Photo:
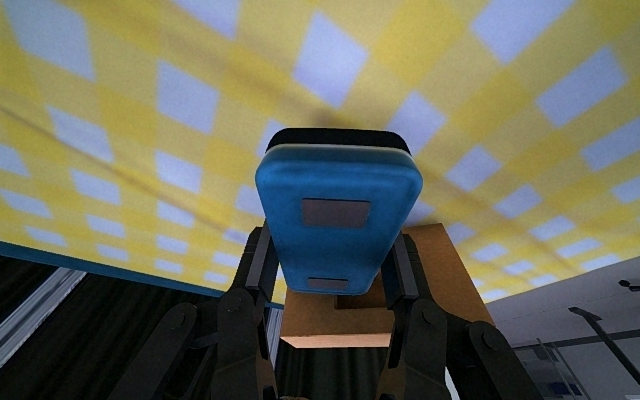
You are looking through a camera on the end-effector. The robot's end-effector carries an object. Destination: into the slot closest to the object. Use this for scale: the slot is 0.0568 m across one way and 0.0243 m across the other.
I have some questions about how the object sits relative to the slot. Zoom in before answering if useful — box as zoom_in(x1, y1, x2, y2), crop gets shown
zoom_in(160, 90, 460, 390)
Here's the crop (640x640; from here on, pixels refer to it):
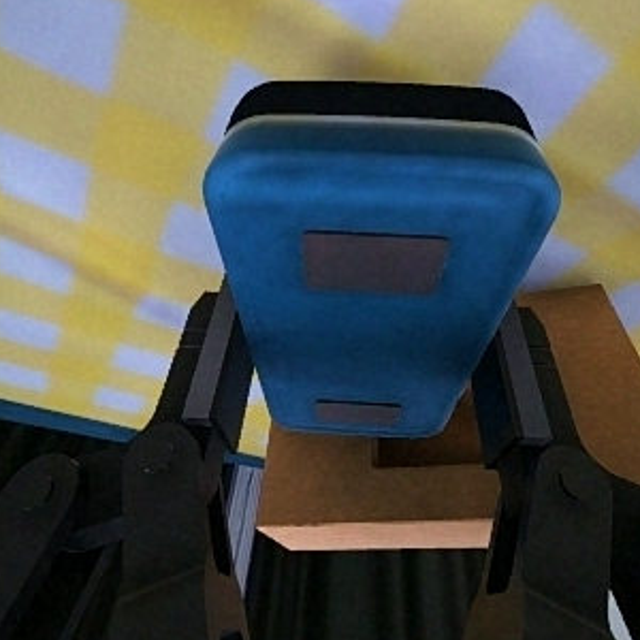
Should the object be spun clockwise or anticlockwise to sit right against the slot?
anticlockwise
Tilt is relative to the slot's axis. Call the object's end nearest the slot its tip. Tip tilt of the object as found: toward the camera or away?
As found, the tip is tilted 7° away from the camera.
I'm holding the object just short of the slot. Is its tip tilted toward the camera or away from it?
Away from the camera.
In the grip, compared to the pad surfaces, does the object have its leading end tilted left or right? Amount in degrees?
0°
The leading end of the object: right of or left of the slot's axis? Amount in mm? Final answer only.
29 mm left
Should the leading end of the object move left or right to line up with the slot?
Right
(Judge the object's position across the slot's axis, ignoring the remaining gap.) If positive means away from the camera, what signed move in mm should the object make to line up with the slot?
-15 mm
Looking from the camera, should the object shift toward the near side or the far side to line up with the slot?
Near side
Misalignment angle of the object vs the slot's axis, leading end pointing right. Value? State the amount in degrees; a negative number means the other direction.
-13
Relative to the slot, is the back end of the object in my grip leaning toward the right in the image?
Yes
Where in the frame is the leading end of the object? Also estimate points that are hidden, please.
(356, 402)
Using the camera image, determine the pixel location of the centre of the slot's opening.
(453, 425)
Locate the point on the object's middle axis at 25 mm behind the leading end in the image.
(359, 370)
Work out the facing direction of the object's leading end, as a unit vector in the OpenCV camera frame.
[-0.01, 0.68, 0.73]
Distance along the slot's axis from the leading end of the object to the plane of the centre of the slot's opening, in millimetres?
8 mm
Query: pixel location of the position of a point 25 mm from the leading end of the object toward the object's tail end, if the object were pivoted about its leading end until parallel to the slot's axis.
(338, 367)
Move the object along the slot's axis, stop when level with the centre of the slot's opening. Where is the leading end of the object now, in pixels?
(360, 411)
